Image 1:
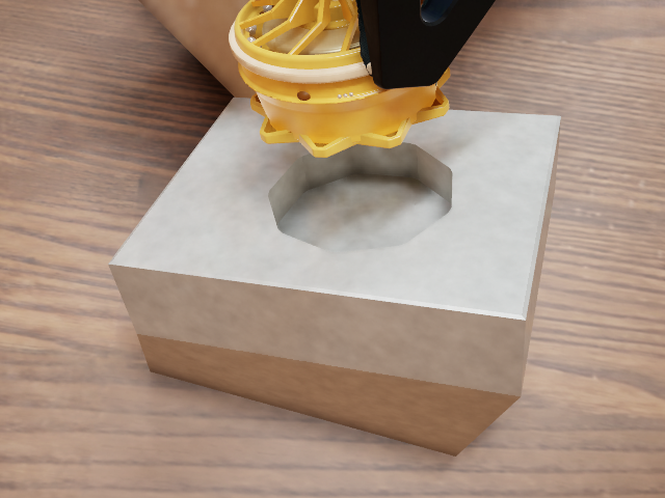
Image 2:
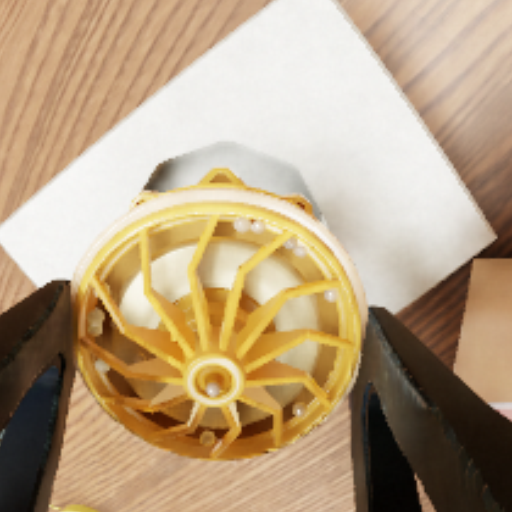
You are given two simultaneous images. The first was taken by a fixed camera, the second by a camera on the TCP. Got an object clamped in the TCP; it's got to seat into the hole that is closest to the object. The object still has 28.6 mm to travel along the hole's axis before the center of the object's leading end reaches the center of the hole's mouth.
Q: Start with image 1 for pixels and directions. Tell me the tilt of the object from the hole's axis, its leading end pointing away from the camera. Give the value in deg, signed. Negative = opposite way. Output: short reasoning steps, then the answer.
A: Leading end at [351, 99]
20 mm back along its center line: [339, 26]
If it were straight, that would be at [342, 24]
The difference has a component of 1.0 px nearer to the camera
At about 1.86 px/mm, that's 1.0 / 1.86 = 0.5 mm
Its rear end leans asin(0.5 / 20) = 1° that way, so its leading end points further from the camera
=> +1
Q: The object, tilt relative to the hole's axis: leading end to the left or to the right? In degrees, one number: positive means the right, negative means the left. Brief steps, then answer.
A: Leading end at [351, 99]
20 mm back along its center line: [339, 26]
If it were straight, that would be at [342, 24]
The difference has a component of 3.4 px to the left
At about 4.3 px/mm, that's 3.4 / 4.3 = 0.8 mm
Its rear end leans asin(0.8 / 20) = 2° that way, so its leading end points to the right
=> +2
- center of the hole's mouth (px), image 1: [360, 190]
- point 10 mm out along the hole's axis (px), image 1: [357, 160]
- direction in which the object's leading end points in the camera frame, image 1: [0.16, 0.73, 0.67]
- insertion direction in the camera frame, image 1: [0.12, 0.75, 0.65]
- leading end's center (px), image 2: [219, 290]
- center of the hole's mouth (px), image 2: [225, 242]
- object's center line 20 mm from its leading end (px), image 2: [215, 333]
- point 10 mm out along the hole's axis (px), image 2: [224, 257]
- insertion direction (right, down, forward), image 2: [-0.01, -0.21, 0.98]
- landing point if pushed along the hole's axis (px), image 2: [223, 243]
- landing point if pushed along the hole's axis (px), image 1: [361, 191]
